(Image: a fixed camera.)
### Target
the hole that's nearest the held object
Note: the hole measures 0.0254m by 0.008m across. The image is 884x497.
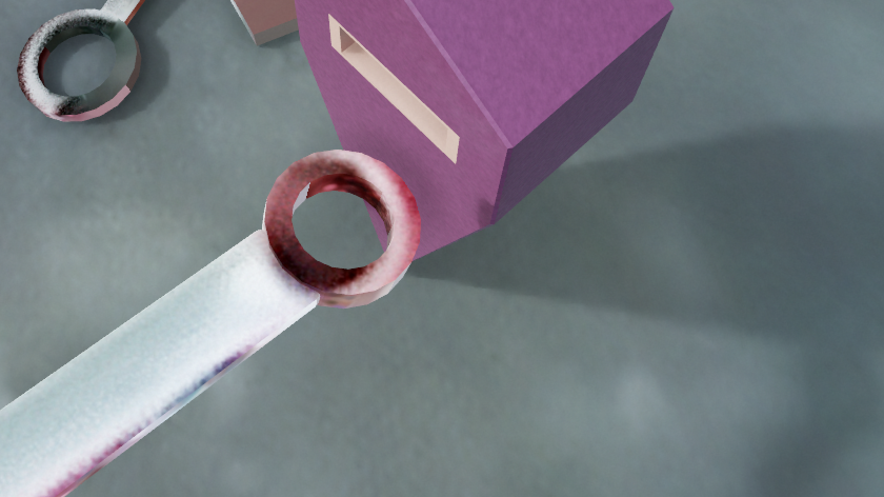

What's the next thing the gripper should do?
Swing the held object's back end 4° toward the bottom of the picture and 8° to the far side, pivoting on its leading end. Twist it 7° counterclockwise, as seen from its back end. Shift the held object 12.3 mm toward the top of the picture and 7.1 mm to the far side. Then guide it straight in.
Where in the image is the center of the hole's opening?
(392, 89)
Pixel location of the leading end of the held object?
(397, 186)
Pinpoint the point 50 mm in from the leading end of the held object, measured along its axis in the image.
(130, 383)
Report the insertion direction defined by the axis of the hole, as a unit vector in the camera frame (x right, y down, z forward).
[0.72, -0.64, 0.25]
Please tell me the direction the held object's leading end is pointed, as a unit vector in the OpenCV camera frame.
[0.72, -0.57, 0.39]
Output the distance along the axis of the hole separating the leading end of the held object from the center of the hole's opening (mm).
12.0 mm
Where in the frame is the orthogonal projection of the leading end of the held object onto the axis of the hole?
(337, 134)
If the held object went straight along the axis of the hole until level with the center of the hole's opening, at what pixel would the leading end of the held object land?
(453, 139)
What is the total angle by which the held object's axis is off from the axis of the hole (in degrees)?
9°
